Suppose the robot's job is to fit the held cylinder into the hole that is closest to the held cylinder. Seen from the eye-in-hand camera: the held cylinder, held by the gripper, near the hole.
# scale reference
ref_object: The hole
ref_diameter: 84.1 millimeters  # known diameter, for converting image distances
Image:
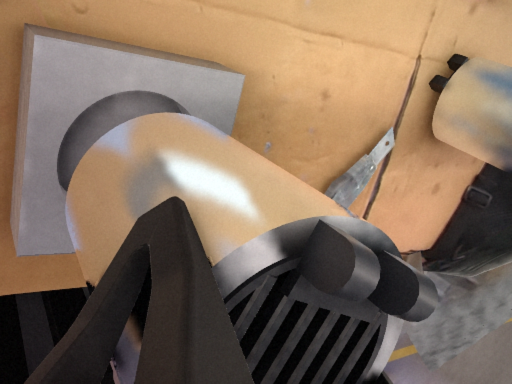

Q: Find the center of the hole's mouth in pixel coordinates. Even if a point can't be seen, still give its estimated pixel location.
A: x=136, y=163
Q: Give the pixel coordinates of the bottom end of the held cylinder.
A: x=163, y=202
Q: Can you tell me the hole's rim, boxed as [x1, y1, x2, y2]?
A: [56, 90, 203, 228]
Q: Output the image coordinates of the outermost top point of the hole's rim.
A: x=126, y=91
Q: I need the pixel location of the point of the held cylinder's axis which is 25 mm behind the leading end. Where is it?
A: x=182, y=225
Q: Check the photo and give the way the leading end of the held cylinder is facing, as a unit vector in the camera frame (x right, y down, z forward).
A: [-0.48, -0.37, 0.80]
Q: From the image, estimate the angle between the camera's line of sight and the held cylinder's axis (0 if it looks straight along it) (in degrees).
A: 29.6
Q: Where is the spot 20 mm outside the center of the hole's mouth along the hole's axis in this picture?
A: x=147, y=177
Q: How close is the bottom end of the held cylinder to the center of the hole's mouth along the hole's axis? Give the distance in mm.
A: 61.0 mm
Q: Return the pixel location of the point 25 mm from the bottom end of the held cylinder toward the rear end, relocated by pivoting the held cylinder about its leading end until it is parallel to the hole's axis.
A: x=184, y=228
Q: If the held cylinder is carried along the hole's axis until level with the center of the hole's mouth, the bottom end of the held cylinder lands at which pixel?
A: x=125, y=155
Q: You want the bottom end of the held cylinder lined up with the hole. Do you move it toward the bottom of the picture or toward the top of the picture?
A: Down
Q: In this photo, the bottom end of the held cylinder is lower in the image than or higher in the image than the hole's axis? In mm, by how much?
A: 6.4 mm higher
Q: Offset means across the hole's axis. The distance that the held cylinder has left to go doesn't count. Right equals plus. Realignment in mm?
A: 5.5 mm
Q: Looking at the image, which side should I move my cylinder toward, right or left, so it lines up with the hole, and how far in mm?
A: Right, 5.5 mm
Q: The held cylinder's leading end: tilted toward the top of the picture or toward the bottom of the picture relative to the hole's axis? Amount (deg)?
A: 3.6° down
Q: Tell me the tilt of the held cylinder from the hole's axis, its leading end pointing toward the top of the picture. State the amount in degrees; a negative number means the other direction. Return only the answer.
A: -3.6
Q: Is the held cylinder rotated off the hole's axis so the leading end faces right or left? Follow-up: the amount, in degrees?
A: 1.7° right
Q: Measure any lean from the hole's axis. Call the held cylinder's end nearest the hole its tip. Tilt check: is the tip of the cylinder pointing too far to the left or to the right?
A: right
